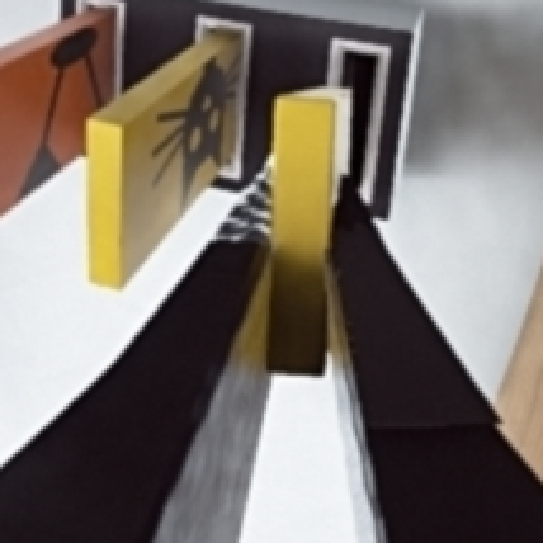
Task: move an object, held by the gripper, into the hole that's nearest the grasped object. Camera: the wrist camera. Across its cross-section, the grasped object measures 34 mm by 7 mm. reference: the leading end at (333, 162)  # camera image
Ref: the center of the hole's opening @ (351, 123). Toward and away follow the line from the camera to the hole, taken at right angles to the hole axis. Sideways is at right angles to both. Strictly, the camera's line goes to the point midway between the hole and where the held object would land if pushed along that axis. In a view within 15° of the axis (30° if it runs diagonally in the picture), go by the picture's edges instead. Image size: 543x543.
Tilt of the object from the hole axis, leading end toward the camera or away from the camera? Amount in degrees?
away, 19°
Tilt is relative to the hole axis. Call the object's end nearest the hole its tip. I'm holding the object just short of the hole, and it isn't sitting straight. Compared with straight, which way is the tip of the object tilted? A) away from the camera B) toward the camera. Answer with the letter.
A
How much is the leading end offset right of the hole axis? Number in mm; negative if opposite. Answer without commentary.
0.0
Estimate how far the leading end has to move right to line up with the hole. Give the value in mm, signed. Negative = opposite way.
0.0
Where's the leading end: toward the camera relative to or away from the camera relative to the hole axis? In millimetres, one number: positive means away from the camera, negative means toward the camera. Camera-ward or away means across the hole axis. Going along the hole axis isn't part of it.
4.3
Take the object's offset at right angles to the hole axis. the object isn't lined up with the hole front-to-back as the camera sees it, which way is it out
back, away from the camera
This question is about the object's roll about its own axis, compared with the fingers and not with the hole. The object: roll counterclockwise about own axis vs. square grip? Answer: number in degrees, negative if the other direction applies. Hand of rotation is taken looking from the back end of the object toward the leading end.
-2
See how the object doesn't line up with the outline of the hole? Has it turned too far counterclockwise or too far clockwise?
counterclockwise
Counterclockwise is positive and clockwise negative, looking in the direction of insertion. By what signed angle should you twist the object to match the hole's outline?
-5°
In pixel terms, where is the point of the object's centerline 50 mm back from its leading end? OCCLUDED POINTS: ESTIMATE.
(320, 192)
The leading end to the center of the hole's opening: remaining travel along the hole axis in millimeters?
15.5 mm
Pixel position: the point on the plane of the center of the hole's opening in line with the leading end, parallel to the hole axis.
(344, 138)
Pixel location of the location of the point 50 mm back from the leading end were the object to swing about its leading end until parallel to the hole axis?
(279, 269)
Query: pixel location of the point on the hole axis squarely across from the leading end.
(340, 146)
